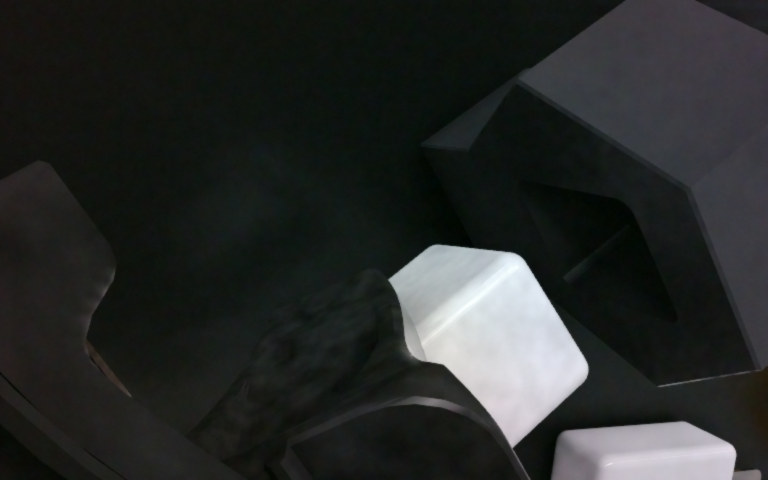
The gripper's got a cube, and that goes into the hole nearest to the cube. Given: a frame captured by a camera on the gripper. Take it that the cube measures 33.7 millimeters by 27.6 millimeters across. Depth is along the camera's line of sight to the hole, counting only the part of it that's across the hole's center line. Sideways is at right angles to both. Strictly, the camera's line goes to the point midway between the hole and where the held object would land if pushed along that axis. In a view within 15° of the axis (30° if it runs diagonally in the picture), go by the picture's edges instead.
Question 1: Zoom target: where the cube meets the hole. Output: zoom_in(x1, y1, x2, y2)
zoom_in(340, 70, 710, 440)
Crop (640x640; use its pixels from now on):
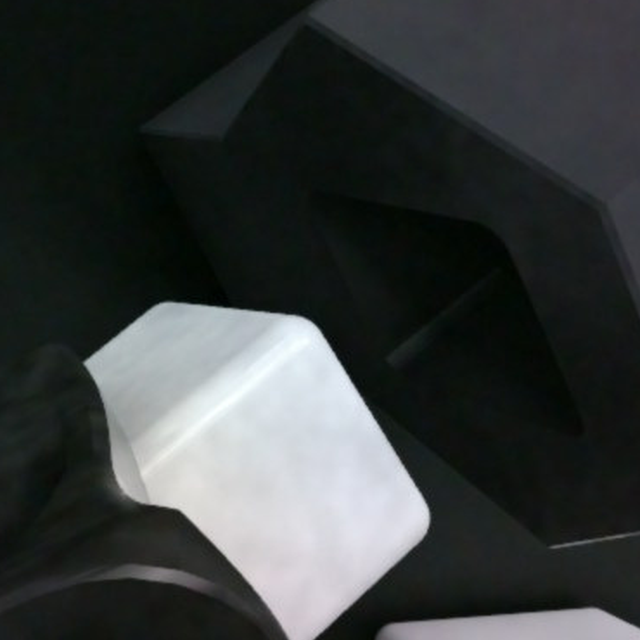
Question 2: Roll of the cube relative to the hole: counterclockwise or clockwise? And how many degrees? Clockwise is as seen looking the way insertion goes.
9° counterclockwise
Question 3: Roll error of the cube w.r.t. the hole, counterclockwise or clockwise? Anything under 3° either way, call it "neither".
counterclockwise
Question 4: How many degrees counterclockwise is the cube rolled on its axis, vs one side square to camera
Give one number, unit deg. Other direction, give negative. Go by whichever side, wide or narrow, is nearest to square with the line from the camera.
-24
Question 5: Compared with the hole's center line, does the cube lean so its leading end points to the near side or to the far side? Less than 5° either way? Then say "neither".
neither
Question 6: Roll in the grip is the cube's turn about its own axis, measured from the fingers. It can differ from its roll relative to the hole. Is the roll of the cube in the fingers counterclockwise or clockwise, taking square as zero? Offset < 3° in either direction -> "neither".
counterclockwise
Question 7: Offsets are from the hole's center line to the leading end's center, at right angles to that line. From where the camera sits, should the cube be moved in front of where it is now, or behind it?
behind
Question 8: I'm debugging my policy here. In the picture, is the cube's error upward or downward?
Upward
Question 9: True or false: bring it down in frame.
True
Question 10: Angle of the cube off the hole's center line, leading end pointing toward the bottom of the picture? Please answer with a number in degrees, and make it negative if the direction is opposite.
-1
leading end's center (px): [297, 399]
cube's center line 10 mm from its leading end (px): [229, 457]
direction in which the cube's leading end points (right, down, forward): [0.76, -0.59, 0.28]
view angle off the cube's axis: 70°
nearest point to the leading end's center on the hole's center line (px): [296, 424]
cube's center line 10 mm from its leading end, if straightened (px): [227, 455]
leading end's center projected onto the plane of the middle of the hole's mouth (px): [442, 280]
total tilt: 2°
